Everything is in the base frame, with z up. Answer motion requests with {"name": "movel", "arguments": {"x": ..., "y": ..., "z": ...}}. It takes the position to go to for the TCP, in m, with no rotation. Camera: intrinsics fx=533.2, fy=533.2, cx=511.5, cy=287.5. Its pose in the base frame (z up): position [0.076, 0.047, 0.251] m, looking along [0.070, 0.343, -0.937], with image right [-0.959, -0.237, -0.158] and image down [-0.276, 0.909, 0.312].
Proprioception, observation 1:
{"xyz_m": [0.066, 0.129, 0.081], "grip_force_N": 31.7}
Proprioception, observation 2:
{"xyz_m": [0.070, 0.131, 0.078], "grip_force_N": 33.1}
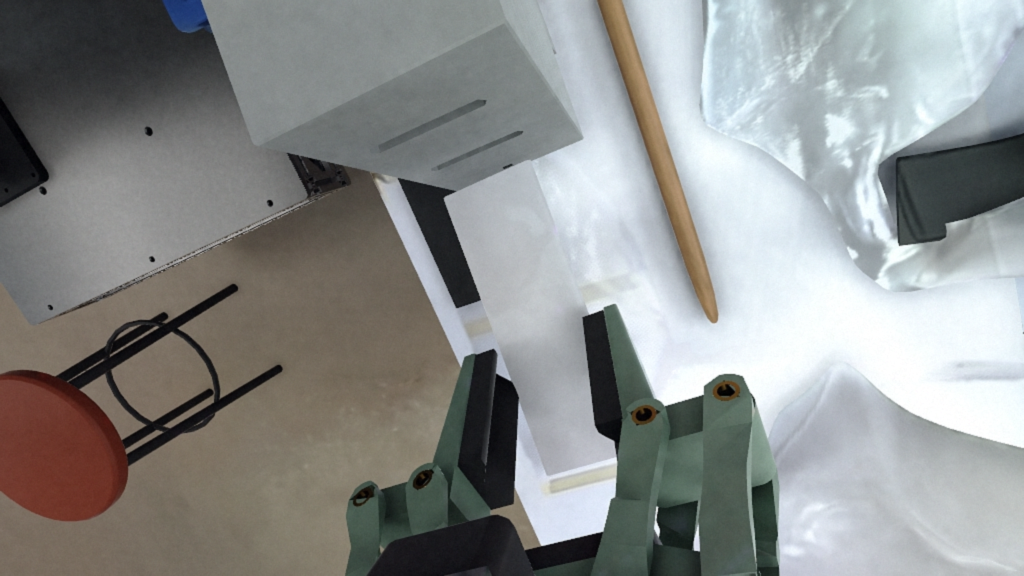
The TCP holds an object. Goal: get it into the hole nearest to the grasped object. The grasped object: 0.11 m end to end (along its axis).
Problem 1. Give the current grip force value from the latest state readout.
33.1 N
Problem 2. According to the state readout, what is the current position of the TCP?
[0.070, 0.131, 0.078]
